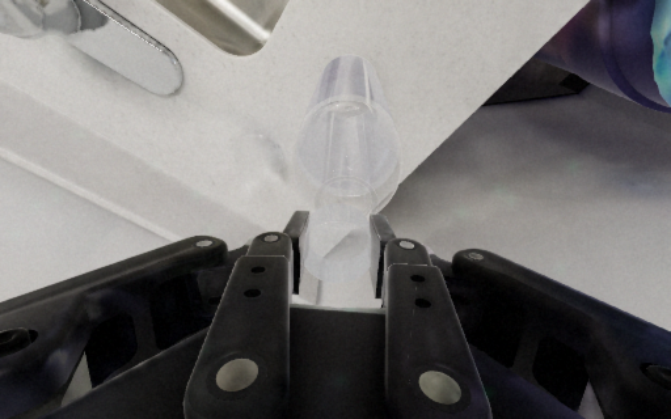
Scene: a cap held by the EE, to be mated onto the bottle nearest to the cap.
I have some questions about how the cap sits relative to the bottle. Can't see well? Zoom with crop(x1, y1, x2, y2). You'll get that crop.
crop(270, 140, 410, 280)
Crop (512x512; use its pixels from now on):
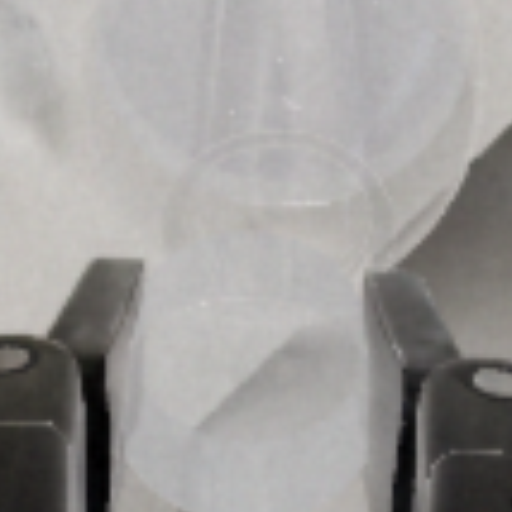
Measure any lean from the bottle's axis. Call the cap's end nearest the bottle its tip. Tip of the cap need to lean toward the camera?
Yes
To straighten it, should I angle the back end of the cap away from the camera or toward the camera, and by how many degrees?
Away from the camera, 12 degrees
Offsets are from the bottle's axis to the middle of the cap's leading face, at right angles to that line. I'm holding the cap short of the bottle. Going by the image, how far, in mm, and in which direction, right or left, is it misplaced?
3.2 mm, left
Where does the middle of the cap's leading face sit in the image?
(249, 341)
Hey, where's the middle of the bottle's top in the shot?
(277, 239)
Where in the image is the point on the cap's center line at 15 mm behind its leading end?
(246, 403)
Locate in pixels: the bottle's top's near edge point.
(282, 135)
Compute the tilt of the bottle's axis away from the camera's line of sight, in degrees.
34°
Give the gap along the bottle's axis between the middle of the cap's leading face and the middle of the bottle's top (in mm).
23.5 mm
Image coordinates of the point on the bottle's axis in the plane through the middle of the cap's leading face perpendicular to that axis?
(274, 344)
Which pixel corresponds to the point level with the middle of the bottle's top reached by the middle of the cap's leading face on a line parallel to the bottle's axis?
(255, 235)
